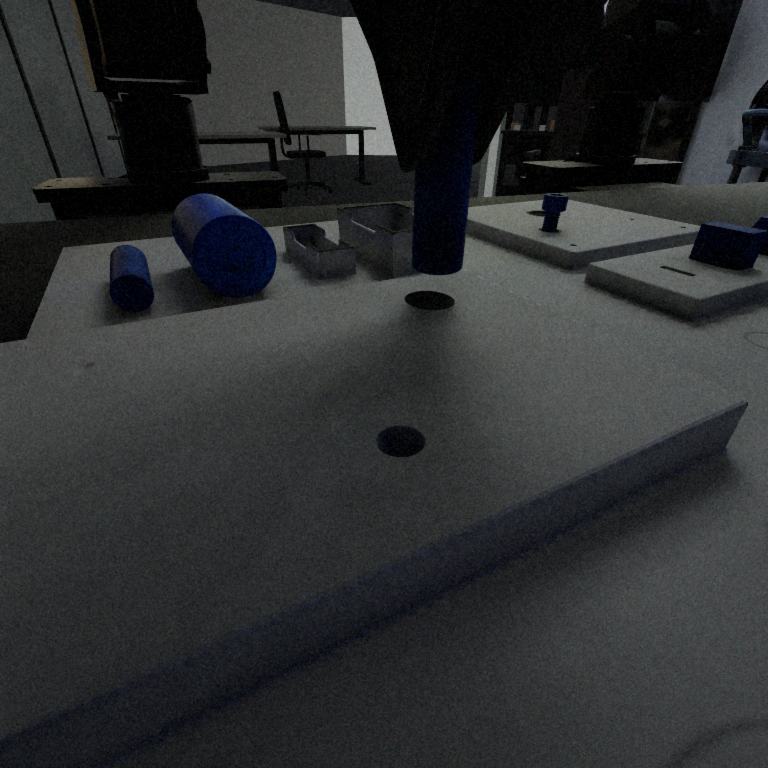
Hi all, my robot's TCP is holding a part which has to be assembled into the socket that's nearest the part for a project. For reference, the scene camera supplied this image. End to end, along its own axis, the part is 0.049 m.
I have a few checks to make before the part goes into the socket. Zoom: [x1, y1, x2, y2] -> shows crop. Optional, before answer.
[290, 70, 640, 420]
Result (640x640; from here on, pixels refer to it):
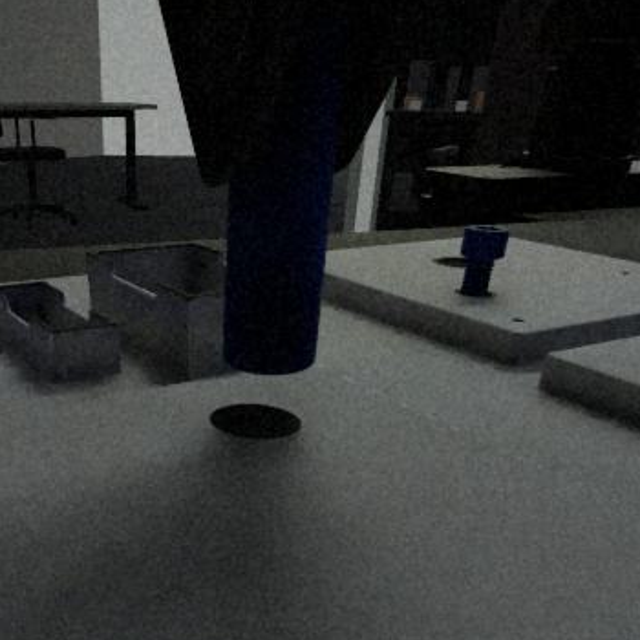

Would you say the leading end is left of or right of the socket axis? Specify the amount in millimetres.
1.4 mm right

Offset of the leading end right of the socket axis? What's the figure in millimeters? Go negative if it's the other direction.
1.4

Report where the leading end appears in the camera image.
[268, 361]

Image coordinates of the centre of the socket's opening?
[256, 419]

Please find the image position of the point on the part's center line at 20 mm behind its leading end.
[276, 237]

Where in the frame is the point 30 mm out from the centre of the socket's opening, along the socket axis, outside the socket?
[267, 240]

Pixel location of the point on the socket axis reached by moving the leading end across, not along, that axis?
[260, 363]

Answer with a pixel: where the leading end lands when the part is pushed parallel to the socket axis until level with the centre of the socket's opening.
[264, 417]
